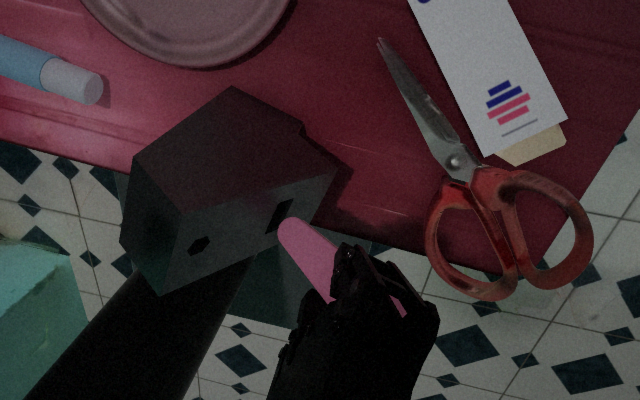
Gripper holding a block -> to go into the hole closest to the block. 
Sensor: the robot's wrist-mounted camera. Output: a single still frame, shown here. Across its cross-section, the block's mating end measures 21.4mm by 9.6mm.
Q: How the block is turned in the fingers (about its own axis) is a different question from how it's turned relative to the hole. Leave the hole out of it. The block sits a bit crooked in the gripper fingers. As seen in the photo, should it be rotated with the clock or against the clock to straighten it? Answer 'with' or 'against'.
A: against
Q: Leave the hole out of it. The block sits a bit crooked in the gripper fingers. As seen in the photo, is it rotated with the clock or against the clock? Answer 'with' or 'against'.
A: with
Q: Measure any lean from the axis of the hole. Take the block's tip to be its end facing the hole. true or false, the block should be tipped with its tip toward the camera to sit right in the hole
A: true
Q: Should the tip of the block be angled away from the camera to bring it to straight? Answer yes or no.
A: no
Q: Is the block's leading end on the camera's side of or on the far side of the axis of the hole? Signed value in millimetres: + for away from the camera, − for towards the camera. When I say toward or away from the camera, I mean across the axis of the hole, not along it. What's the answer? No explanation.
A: -1
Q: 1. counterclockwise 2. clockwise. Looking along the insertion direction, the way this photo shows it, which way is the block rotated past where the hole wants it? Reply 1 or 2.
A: 2
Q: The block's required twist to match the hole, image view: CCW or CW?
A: CCW
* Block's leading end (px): (285, 223)
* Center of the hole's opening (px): (279, 216)
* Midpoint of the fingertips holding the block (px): (337, 276)
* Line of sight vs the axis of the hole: 66°
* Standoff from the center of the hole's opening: 6 mm
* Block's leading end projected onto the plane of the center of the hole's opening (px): (278, 216)
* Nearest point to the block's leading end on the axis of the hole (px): (285, 223)
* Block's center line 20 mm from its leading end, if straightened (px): (309, 247)
